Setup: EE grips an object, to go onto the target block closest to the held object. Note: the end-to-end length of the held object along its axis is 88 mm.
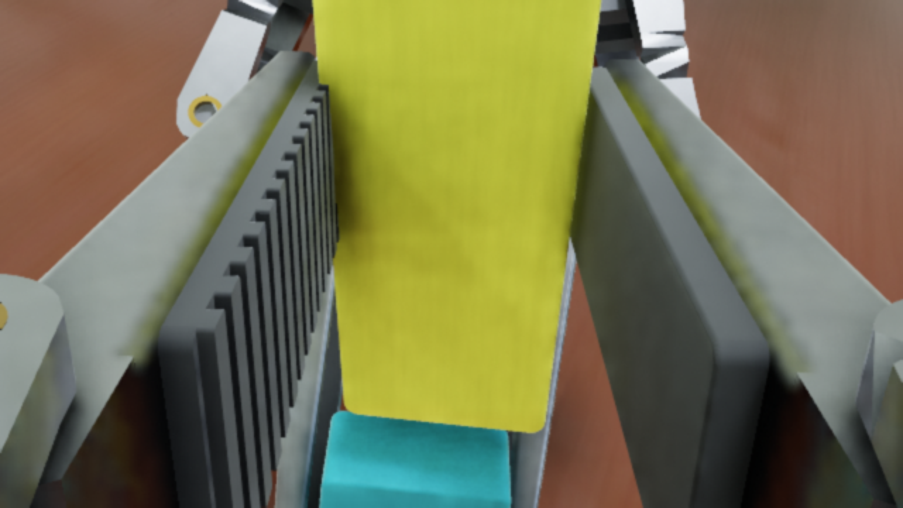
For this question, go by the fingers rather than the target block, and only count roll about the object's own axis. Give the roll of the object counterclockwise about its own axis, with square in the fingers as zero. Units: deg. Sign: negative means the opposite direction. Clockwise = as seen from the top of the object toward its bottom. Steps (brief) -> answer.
Across its bottom, its midline runs from (353, 381) to (544, 401)
Square in the fingers, that would run from (351, 389) to (544, 393)
So it's rolled about 6° clockwise
Answer: -6

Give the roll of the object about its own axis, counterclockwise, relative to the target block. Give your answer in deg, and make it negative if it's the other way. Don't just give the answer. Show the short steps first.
Across its bottom, its midline runs from (353, 381) to (544, 401)
Matched to the target block, that would run from (351, 389) to (544, 393)
So it's rolled about 6° clockwise
Answer: -6

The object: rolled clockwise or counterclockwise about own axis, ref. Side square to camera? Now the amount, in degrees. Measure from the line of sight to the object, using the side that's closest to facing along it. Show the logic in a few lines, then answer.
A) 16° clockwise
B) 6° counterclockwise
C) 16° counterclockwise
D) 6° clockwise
Across its bottom, its midline runs from (353, 381) to (544, 401)
Square to the camera, that would run from (352, 388) to (544, 394)
So it's rolled about 6° clockwise
Answer: D

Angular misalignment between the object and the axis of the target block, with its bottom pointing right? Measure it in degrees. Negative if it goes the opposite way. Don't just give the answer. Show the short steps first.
Bottom at (448, 391)
50 mm back along its center line: (457, 89)
If it were straight, that would be at (509, 93)
The difference has a component of 51.8 px left
At about 8.89 px/mm, that's 51.8 / 8.89 = 5.8 mm
Its top leans asin(5.8 / 50) = 7° that way, so its bottom points right
Answer: +7

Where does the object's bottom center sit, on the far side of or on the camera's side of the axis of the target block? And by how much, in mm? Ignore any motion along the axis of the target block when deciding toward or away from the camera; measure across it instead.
2.7 mm to the far side

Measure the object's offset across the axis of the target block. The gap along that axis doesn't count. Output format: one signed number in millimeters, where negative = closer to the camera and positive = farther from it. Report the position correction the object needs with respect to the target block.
-2.7

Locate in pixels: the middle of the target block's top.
(419, 452)

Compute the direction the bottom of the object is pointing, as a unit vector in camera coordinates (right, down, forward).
[-0.02, 0.77, 0.63]

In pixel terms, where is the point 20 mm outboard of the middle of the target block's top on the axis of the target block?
(436, 362)

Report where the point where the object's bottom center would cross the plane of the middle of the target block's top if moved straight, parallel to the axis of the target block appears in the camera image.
(437, 441)
